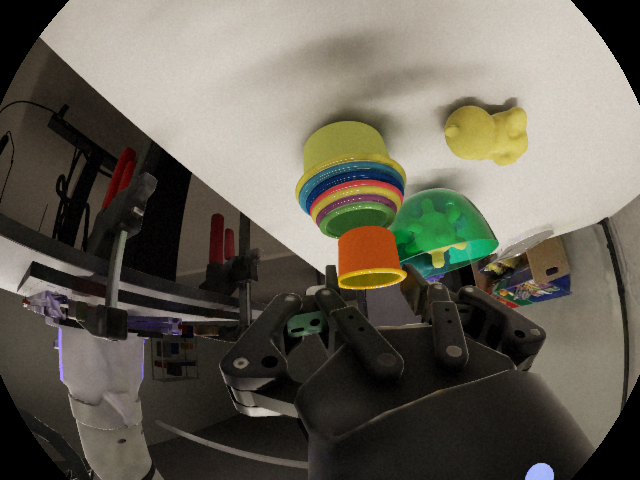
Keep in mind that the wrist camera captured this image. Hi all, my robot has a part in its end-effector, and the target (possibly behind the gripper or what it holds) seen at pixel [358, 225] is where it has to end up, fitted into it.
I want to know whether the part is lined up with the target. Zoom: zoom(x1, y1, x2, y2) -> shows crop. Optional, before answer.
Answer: zoom(270, 170, 410, 310)
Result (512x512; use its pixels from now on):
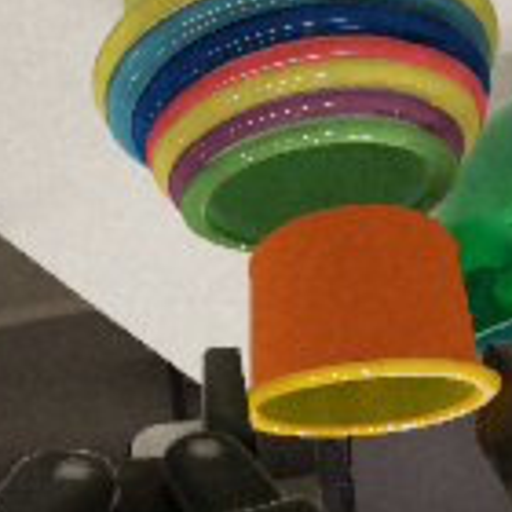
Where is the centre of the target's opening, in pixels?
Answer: (321, 202)
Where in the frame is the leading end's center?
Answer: (351, 245)
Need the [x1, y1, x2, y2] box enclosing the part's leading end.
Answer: [253, 199, 447, 282]
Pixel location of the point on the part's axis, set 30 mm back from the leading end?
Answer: (365, 388)
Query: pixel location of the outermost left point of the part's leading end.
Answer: (254, 256)
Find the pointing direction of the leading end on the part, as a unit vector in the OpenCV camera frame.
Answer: [-0.02, -0.91, 0.40]
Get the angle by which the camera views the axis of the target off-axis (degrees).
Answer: 65.8 deg
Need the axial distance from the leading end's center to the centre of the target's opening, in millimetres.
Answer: 5.8 mm
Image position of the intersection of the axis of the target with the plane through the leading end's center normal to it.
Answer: (326, 229)
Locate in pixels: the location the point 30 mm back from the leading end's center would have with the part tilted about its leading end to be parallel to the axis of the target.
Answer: (375, 389)
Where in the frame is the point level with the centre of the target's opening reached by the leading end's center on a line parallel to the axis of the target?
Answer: (346, 219)
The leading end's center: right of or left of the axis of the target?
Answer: Right
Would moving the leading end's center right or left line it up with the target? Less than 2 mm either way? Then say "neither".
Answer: Left
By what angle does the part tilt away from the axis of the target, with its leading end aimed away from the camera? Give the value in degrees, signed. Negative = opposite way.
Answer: 2.6
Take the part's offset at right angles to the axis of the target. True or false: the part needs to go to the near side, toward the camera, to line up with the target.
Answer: True
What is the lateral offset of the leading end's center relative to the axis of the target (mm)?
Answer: 11.2 mm
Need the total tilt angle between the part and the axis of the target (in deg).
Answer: 4.4 deg
